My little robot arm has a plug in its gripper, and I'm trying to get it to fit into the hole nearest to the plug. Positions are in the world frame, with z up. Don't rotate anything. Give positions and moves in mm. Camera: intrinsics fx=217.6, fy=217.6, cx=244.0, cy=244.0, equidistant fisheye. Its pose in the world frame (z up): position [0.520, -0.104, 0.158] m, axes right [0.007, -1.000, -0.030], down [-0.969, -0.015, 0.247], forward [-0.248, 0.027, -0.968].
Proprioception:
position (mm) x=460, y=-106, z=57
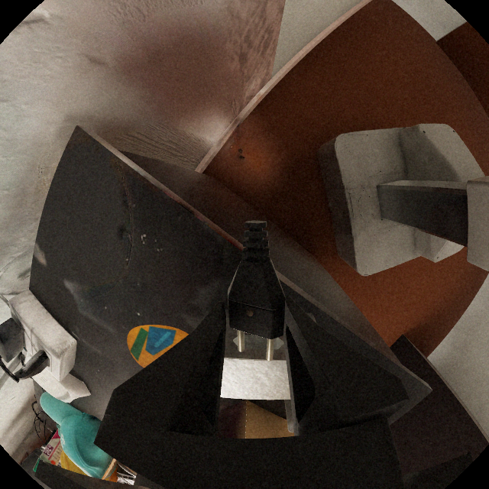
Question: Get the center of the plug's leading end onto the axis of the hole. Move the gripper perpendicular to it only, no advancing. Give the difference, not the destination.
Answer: x=0, y=-3, z=-18

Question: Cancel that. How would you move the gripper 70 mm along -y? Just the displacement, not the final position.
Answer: x=0, y=-70, z=0
